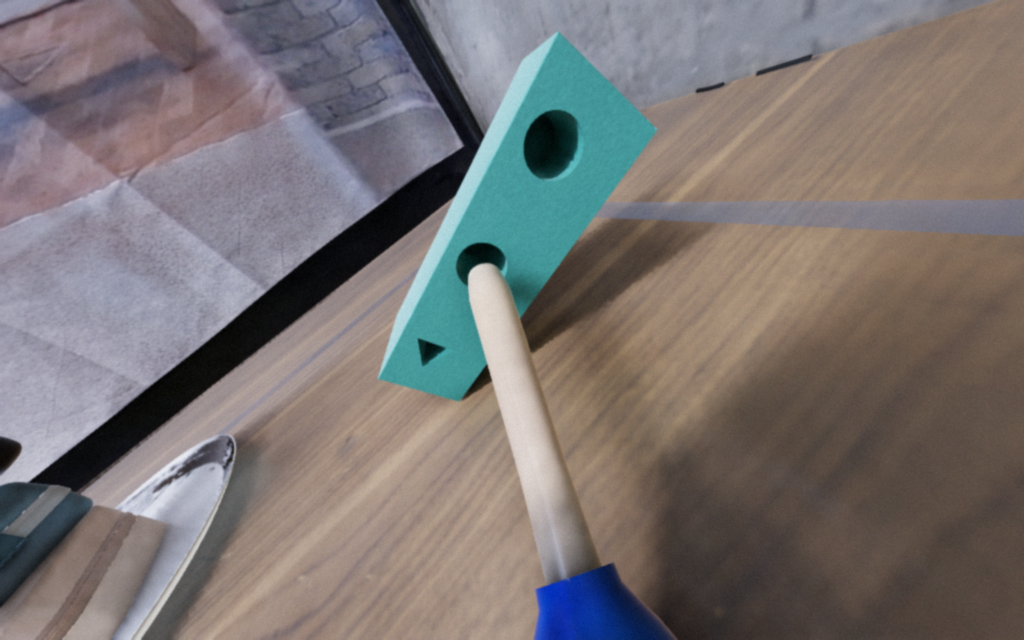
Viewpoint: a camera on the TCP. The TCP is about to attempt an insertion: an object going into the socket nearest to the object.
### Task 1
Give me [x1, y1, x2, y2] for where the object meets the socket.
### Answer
[430, 220, 620, 410]
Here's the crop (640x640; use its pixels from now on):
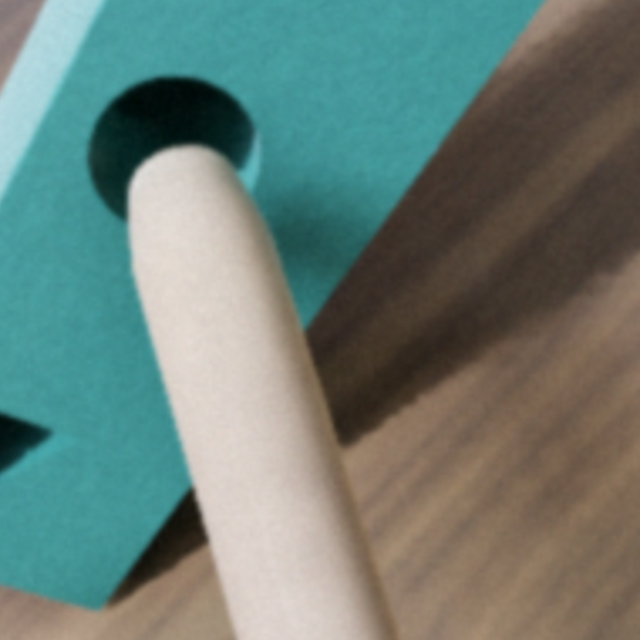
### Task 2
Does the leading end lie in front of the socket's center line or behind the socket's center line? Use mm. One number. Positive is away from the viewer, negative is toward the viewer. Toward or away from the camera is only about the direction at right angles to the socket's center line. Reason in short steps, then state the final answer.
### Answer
Leading end at x=180, y=180, socket at x=175, y=159
Gap along the axis ≈ 6.0 mm
Pushed straight in, it lands at x=177, y=159
Its miss has a component of 0.4 px away from the viewer
Scale that way ≈ 7.05 px/mm
Offset = 0.4 / 7.05 = 0.1 mm
Answer: 0.1
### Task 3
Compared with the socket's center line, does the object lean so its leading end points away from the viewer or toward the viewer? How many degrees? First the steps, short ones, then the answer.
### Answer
If it were straight, the object would be seen about 26° from end-on
It's seen about 40° from end-on
Its back end leans 40 - 26 = 14° away from the viewer, so its leading end points toward the viewer
Answer: Toward, 14 degrees
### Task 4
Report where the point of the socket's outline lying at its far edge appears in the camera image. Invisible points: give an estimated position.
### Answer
x=187, y=234
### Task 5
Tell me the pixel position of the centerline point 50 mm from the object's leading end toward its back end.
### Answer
x=280, y=511
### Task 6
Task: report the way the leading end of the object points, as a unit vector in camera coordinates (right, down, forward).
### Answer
[-0.25, -0.72, 0.64]
